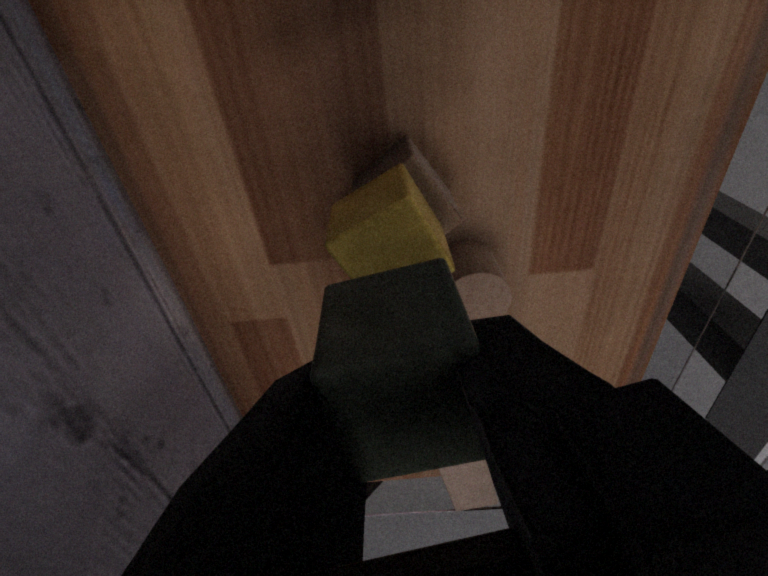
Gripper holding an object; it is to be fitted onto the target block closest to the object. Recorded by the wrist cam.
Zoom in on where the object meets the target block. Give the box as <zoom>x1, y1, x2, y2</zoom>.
<zoom>290, 170, 660, 540</zoom>
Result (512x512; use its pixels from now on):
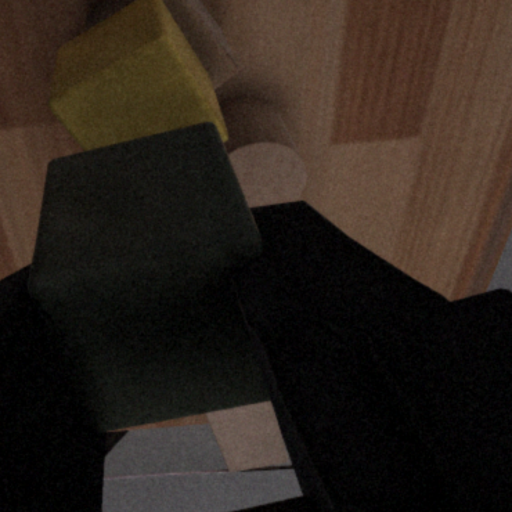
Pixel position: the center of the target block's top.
[140, 124]
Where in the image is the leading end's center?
[148, 212]
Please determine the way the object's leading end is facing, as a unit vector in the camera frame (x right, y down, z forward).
[-0.04, -0.50, 0.86]
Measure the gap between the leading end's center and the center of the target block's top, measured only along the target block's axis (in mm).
28.0 mm
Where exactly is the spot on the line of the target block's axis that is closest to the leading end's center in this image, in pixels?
[148, 212]
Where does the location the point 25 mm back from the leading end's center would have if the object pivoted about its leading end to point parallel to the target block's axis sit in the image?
[160, 340]
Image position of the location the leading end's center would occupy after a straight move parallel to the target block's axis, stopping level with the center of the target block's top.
[140, 124]
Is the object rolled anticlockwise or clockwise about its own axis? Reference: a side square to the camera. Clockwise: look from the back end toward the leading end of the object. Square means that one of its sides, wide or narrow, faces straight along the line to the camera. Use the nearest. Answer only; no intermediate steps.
anticlockwise
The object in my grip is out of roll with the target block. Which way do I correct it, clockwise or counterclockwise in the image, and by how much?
Counterclockwise, by 19°.
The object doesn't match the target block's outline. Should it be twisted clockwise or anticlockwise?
anticlockwise
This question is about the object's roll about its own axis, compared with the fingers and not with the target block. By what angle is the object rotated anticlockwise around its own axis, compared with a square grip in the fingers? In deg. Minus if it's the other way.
-6
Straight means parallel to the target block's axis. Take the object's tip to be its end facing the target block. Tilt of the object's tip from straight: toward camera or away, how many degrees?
Away, 5°
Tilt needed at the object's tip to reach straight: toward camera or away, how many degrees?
Toward, 5°
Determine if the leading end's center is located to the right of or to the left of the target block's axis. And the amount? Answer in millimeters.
0.0 mm
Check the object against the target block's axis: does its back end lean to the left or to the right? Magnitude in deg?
right, 1 degree
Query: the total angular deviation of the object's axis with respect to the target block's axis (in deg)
5 degrees
